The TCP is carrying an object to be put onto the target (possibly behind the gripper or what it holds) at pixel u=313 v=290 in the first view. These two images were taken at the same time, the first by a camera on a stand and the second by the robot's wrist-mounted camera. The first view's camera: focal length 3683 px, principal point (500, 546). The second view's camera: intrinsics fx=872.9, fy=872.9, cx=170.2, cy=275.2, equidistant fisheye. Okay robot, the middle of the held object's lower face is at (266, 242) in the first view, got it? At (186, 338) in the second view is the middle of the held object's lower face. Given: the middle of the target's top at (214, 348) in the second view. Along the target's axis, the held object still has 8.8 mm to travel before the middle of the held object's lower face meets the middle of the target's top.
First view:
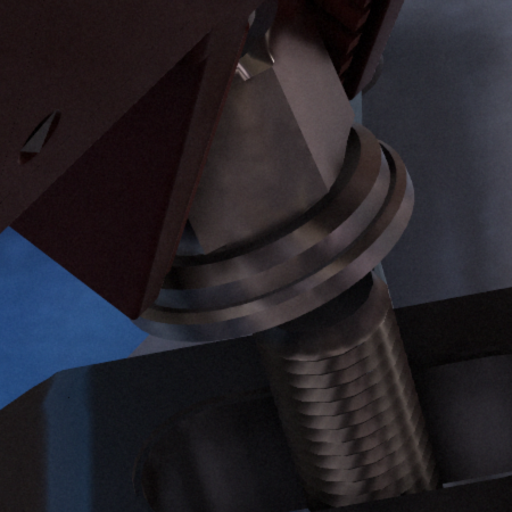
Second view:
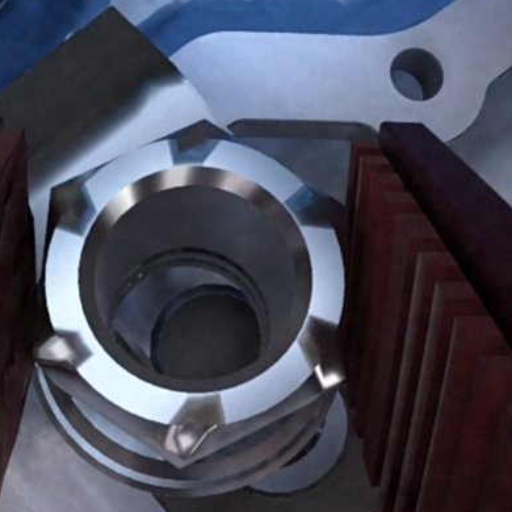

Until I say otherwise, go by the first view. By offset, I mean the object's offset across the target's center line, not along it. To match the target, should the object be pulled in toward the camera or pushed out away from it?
Pushed out
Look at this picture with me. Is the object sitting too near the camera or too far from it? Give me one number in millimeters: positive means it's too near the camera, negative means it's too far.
+1.1 mm
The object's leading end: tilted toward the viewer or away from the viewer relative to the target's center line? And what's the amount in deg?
Toward, 10.0°
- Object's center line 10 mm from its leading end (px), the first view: (229, 163)
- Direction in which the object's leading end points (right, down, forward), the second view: [-0.01, 0.26, 0.97]
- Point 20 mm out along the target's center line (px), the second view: (221, 356)
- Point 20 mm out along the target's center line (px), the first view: (269, 143)
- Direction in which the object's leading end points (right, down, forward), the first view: [0.33, 0.75, 0.58]
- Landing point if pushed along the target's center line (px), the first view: (286, 305)
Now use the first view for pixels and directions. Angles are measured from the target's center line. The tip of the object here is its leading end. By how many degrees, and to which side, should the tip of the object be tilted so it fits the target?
6.9° to the left
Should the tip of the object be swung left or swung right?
It should be swung left.
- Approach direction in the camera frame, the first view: [0.18, 0.68, 0.71]
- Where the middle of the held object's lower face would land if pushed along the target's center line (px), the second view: (186, 337)
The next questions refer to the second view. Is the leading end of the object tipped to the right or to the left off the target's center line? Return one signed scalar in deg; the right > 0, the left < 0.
-1.7
